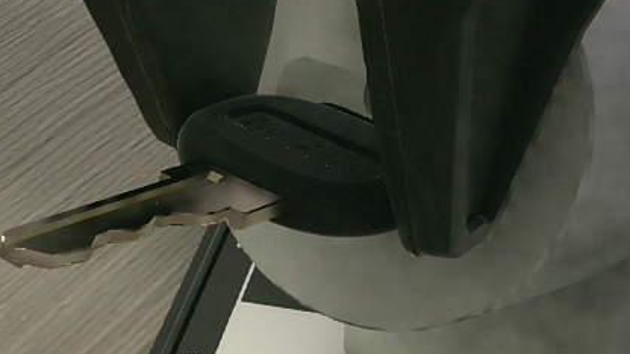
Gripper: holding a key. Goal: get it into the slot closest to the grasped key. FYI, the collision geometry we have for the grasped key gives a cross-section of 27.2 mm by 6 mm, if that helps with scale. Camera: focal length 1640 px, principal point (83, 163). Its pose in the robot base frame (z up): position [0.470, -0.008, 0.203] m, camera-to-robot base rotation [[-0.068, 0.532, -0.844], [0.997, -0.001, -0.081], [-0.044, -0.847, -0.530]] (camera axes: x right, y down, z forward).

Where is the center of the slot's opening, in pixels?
(381, 120)

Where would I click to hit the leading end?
(370, 141)

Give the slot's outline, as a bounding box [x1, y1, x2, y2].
[275, 56, 496, 188]

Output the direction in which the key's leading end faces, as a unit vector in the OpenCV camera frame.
[0.61, -0.17, 0.77]

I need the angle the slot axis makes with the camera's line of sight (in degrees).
25°

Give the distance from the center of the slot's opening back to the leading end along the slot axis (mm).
14.4 mm

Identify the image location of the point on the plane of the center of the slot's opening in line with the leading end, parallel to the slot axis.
(421, 136)

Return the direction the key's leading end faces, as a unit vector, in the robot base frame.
[-0.79, 0.55, -0.29]

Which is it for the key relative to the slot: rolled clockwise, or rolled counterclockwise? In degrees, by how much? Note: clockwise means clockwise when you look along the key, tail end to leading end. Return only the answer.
clockwise, 5°

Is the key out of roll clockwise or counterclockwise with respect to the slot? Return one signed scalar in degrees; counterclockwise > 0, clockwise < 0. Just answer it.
-5

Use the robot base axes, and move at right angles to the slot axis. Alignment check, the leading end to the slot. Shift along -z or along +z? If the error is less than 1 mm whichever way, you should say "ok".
ok

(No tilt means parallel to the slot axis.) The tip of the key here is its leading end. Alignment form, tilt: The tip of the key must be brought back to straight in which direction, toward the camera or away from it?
The tip must be brought back 3° away from the camera.

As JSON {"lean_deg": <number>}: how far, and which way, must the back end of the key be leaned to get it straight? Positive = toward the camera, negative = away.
{"lean_deg": 3}

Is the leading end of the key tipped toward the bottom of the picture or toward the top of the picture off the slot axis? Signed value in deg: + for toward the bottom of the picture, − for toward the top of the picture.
-6

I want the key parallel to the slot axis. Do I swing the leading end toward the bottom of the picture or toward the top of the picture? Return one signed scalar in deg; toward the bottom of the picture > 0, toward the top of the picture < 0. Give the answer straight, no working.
+6

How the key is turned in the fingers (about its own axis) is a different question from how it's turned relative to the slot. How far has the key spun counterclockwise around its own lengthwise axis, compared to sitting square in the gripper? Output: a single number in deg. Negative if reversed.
-5

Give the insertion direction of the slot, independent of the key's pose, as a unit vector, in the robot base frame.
[-0.76, 0.51, -0.41]

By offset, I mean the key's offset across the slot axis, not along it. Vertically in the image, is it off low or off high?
Low

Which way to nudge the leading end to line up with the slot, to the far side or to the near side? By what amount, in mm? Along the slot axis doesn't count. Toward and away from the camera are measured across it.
far side, 5.2 mm

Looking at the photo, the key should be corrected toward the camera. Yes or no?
No

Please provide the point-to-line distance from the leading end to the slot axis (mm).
5.8 mm
